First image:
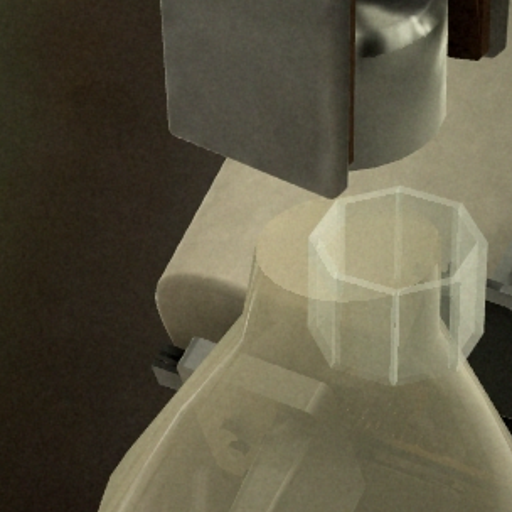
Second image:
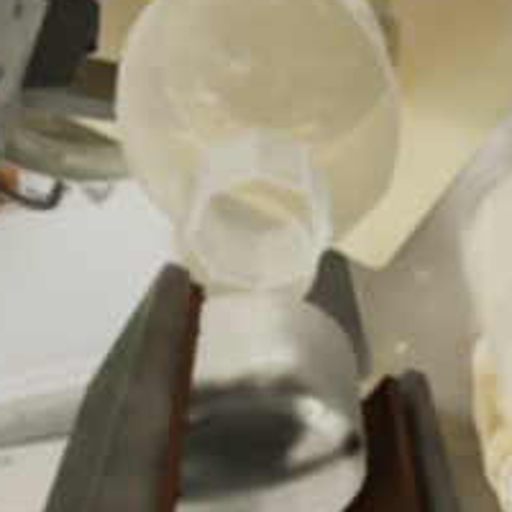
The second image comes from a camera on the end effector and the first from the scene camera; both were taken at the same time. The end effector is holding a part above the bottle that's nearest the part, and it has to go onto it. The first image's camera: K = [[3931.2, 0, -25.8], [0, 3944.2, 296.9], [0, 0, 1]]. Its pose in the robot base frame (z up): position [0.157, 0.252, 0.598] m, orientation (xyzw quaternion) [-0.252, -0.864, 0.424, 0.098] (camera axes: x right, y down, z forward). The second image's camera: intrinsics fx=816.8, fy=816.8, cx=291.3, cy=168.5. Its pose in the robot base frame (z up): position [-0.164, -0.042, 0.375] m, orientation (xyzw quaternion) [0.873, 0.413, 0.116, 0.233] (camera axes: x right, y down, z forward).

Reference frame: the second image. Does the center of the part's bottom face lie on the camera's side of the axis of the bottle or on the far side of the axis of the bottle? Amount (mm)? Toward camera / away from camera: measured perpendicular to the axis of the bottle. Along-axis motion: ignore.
far side, 9.0 mm
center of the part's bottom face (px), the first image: [335, 105]
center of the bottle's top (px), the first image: [398, 239]
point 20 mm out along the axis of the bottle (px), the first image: [401, 122]
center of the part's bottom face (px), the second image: [255, 368]
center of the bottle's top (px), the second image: [258, 234]
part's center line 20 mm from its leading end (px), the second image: [252, 481]
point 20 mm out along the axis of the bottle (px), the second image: [254, 312]
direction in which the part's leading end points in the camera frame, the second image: [-0.01, -0.51, 0.86]
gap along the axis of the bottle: 22.2 mm
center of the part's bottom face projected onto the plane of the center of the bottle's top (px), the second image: [259, 277]
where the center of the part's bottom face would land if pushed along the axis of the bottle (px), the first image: [333, 236]
